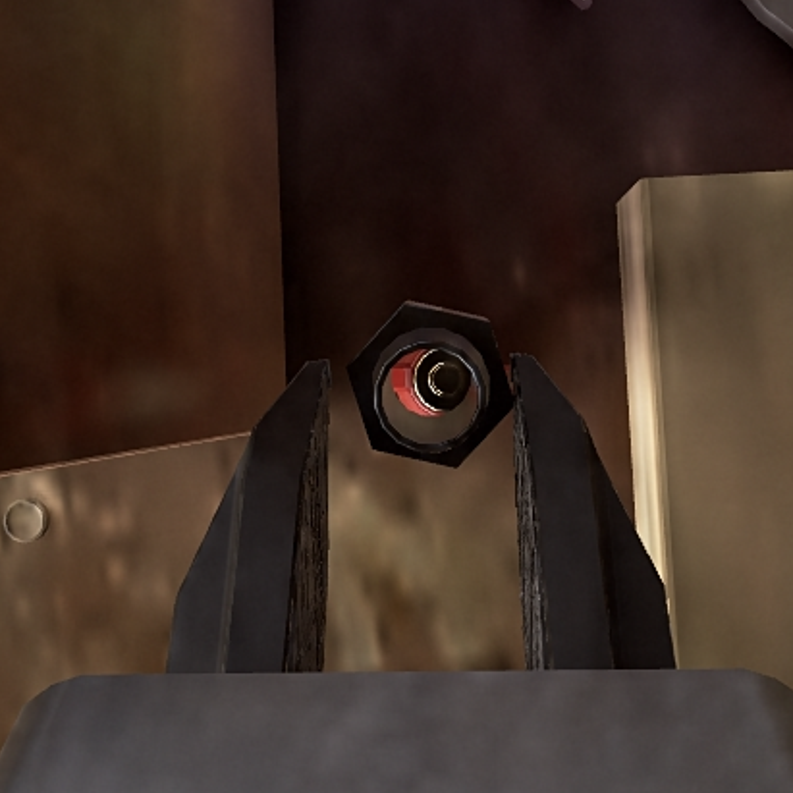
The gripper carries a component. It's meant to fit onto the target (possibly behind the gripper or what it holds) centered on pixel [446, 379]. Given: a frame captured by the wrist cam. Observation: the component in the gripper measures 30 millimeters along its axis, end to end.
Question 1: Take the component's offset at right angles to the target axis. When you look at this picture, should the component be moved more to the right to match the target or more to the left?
right
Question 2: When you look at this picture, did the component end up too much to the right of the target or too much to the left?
left
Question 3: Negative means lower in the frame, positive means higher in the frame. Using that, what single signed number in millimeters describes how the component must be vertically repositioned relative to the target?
-0.6 mm
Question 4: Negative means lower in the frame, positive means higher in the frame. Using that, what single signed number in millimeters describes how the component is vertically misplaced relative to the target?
+0.6 mm
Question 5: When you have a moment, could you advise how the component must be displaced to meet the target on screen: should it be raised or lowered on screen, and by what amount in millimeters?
Lowered, 0.6 mm
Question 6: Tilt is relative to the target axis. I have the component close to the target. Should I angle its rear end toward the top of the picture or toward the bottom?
Top
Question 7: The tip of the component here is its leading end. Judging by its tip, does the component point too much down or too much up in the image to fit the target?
up
